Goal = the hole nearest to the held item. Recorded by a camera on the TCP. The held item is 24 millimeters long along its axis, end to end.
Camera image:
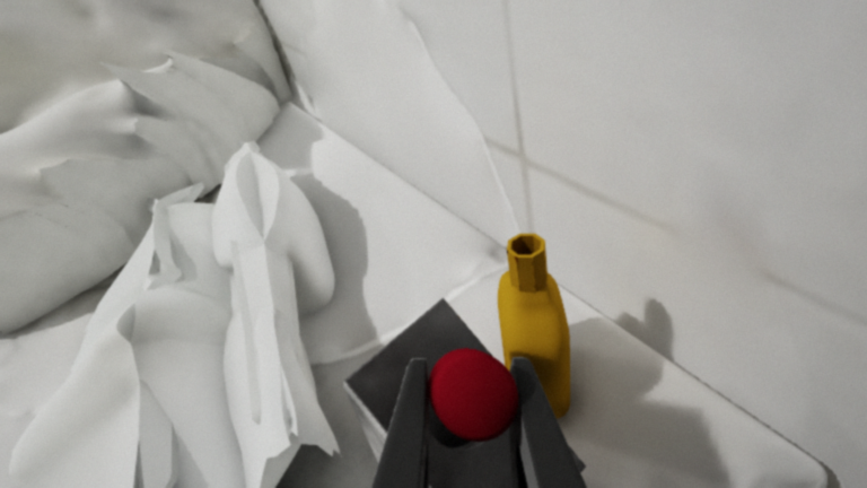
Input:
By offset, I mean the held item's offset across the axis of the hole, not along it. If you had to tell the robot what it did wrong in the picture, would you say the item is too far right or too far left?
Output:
I'd say it's too far left.
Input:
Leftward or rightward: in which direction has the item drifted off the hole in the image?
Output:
Leftward
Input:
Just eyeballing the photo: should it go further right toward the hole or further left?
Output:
It should go further right.
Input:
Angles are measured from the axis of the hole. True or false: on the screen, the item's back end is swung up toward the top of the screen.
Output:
False
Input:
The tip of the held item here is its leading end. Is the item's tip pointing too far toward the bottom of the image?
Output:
No
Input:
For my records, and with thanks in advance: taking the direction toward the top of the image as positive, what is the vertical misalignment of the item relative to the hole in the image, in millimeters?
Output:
+4.2 mm
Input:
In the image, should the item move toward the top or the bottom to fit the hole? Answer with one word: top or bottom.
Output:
bottom
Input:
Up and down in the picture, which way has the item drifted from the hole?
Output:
Up
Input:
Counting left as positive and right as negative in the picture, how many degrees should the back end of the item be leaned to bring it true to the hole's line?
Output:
-4.8°
